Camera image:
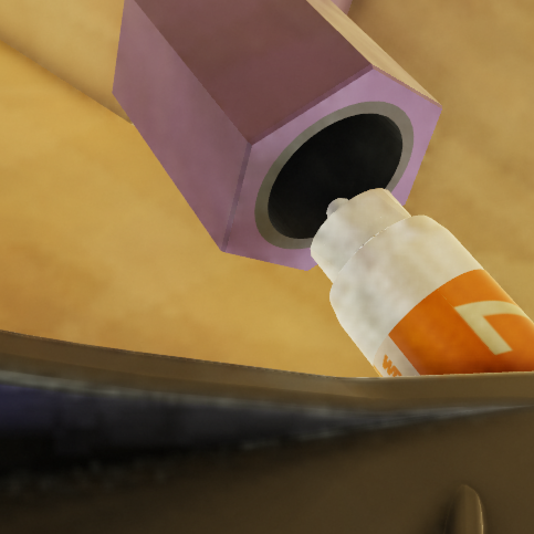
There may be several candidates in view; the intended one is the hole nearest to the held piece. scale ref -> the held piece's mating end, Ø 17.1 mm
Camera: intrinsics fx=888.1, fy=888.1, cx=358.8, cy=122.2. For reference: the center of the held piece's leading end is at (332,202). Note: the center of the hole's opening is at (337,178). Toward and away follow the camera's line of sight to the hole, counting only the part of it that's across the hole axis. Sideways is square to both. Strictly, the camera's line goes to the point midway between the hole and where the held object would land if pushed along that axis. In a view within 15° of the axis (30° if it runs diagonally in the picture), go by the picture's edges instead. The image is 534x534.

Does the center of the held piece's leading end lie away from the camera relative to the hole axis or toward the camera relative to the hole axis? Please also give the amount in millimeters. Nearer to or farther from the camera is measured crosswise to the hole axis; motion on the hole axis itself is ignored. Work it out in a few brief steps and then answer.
Leading end at (332,202), hole at (337,178)
Gap along the axis ≈ 3.4 mm
Pushed straight in, it lands at (318,185)
Its miss has a component of 6.5 px toward the camera
Scale that way ≈ 4.38 px/mm
Offset = 6.5 / 4.38 = 1.5 mm
Answer: toward, 1.5 mm
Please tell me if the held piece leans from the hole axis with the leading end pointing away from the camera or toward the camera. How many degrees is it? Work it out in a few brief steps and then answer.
Leading end at (332,202)
20 mm back along its center line: (433,321)
If it were straight, that would be at (427,315)
The difference has a component of 9.3 px away from the camera
At about 3.61 px/mm, that's 9.3 / 3.61 = 2.6 mm
Its back end leans asin(2.6 / 20) = 7° that way, so its leading end points toward the camera
Answer: toward, 7°
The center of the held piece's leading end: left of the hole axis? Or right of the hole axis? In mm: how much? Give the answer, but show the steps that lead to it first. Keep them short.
Leading end at (332,202), hole at (337,178)
Gap along the axis ≈ 3.4 mm
Pushed straight in, it lands at (318,185)
Its miss has a component of 19.3 px left
Scale that way ≈ 7.74 px/mm
Offset = 19.3 / 7.74 = 2.5 mm
Answer: left, 2.5 mm
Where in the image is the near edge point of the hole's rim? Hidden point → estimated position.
(306,140)
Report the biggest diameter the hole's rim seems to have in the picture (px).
160 px
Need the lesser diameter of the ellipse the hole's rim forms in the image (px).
90 px
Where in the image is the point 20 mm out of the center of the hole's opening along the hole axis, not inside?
(430,284)
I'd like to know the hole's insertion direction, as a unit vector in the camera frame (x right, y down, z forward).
[-0.56, -0.59, 0.59]
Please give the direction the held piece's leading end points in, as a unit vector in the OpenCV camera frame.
[-0.59, -0.65, 0.48]
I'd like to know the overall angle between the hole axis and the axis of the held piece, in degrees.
7°
